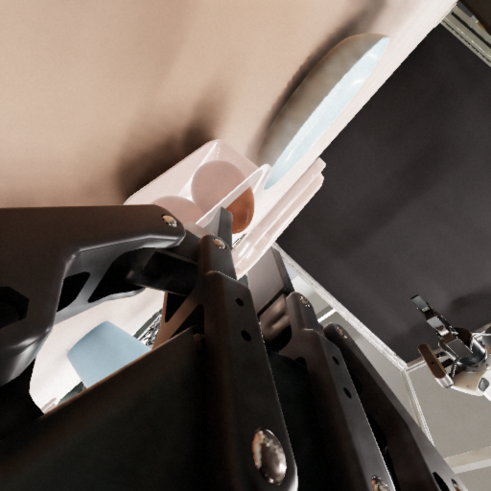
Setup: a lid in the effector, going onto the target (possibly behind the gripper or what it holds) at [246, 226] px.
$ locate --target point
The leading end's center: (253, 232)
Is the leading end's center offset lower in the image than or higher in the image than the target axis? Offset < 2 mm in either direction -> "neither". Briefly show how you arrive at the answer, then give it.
Leading end at (253, 232), target at (246, 226)
Gap along the axis ≈ 5.9 mm
Pushed straight on, it lands at (247, 226)
Its miss has a component of 1.0 px up in the image
Scale that way ≈ 1.45 px/mm
Offset = 1.0 / 1.45 = 0.7 mm
Answer: neither
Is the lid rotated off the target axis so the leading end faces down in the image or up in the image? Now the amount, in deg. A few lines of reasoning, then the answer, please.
Leading end at (253, 232)
10 mm back along its center line: (264, 241)
If it were straight, that would be at (264, 241)
The difference has a component of 0.3 px up in the image
At about 1.44 px/mm, that's 0.3 / 1.44 = 0.2 mm
Its back end leans asin(0.2 / 10) = 1° that way, so its leading end points down in the image
Answer: 1° down
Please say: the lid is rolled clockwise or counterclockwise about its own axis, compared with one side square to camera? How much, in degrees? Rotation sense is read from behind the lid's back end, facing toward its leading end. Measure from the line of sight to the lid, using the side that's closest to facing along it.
31° clockwise
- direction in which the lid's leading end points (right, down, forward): [-0.74, -0.67, 0.03]
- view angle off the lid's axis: 88°
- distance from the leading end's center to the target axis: 3.0 mm
